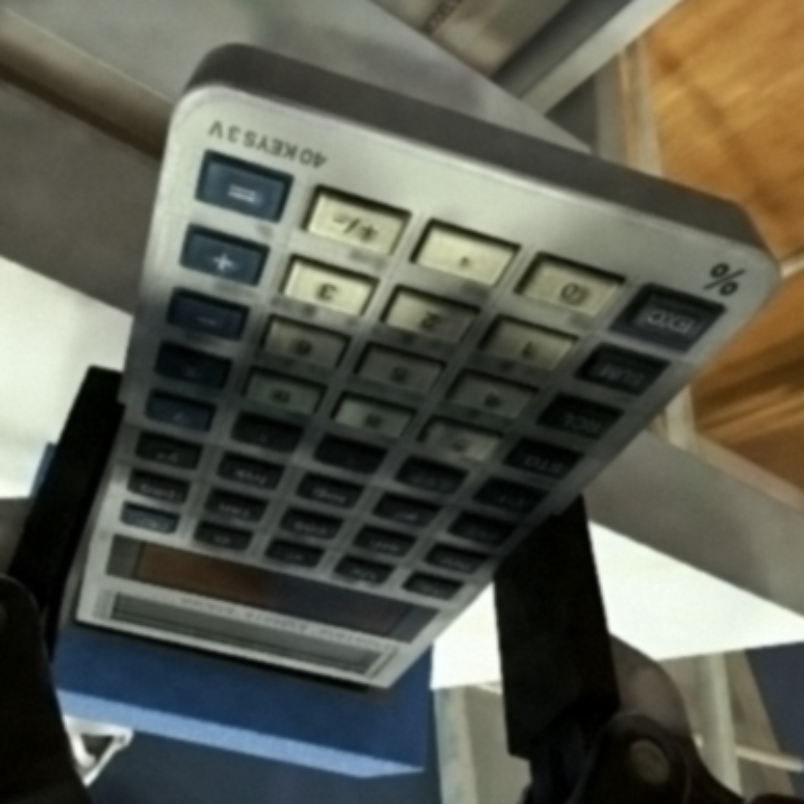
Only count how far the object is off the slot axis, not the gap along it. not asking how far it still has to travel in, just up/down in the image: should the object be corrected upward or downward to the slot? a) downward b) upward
b
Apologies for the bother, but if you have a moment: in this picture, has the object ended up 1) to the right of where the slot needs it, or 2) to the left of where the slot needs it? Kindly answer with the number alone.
2
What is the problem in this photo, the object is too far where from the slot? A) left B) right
A
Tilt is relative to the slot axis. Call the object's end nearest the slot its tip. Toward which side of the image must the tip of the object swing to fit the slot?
Left
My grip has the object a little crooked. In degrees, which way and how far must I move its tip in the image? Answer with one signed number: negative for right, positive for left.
4°
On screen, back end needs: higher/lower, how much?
Lower, 12°
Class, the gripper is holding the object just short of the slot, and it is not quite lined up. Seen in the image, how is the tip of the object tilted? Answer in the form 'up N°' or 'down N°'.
down 12°
